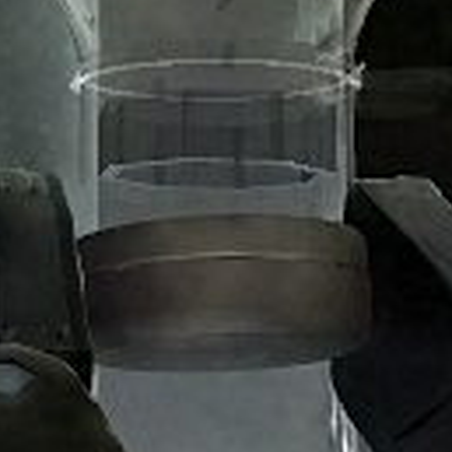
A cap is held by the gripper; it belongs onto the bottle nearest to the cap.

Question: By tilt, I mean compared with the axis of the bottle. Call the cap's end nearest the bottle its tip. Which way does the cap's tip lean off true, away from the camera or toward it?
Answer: Away

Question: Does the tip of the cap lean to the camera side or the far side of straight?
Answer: It leans to the far side, by 5°.

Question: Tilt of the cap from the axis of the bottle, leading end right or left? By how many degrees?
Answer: 3° left

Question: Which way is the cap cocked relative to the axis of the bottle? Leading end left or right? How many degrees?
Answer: 3° left

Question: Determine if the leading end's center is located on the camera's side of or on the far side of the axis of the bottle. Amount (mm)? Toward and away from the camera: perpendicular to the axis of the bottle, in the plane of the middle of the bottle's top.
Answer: Unclear from this view: probably between 2 mm to the camera's side and 8 mm to the far side. A closer look or another angle would help.

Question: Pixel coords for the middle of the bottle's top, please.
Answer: (214, 175)

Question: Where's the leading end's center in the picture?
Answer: (211, 245)

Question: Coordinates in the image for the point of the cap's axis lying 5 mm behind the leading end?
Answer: (215, 302)

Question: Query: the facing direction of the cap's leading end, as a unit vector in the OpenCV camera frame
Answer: [-0.01, -0.95, 0.31]

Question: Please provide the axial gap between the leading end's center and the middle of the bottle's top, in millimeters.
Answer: 6

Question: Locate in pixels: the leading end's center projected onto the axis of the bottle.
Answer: (215, 245)

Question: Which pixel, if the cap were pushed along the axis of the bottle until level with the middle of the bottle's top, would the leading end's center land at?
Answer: (210, 176)

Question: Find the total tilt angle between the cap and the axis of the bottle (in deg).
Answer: 6
